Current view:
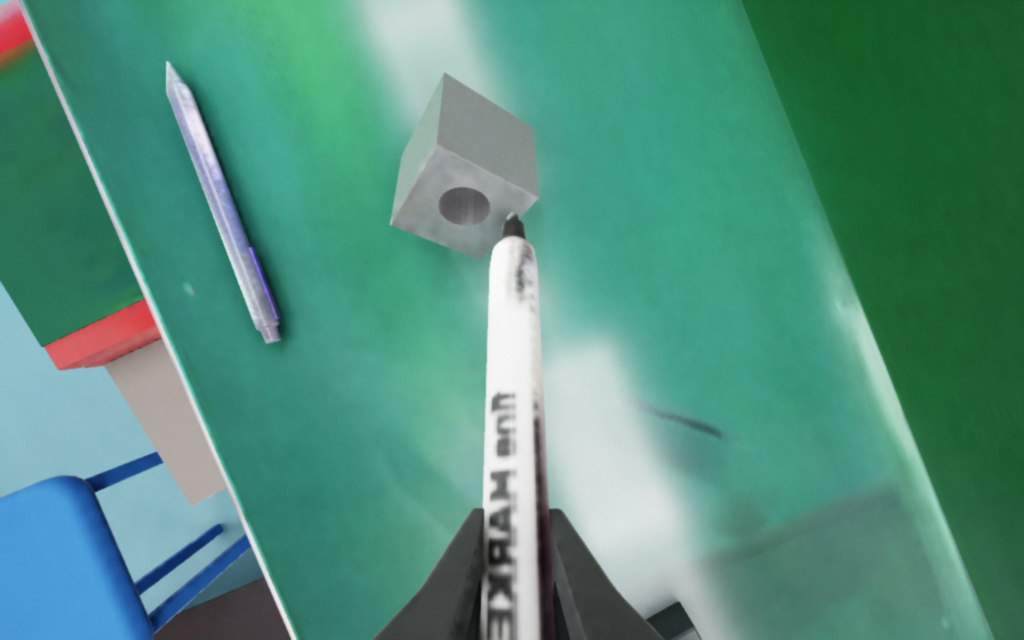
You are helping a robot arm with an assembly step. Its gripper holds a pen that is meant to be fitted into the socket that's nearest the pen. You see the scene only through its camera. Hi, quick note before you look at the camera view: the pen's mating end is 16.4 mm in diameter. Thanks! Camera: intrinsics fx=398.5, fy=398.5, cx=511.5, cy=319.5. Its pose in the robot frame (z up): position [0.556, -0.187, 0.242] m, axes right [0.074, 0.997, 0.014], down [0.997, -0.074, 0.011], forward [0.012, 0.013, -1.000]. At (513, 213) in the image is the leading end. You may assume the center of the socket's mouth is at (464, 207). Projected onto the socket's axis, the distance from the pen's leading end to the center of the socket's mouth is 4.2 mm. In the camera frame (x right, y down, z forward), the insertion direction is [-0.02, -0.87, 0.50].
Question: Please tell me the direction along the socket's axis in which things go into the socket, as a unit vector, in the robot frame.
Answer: [-0.86, 0.05, -0.51]

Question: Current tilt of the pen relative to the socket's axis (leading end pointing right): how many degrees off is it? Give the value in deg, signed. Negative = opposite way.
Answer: 1

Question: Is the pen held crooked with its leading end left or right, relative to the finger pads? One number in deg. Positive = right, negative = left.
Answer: -1

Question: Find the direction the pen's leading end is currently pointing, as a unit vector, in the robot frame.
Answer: [-0.85, 0.06, -0.52]

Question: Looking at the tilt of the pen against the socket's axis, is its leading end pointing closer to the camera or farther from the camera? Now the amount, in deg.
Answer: 1° farther

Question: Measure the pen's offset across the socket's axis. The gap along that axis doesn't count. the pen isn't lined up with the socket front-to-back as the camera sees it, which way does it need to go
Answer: back, away from the camera
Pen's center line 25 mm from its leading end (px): (513, 266)
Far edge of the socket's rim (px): (465, 225)
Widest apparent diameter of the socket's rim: 52 px
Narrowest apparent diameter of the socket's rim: 38 px
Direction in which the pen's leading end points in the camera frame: [-0.01, -0.86, 0.51]
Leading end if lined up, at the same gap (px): (464, 215)
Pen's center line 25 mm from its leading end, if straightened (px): (515, 267)
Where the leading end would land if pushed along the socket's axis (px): (512, 205)
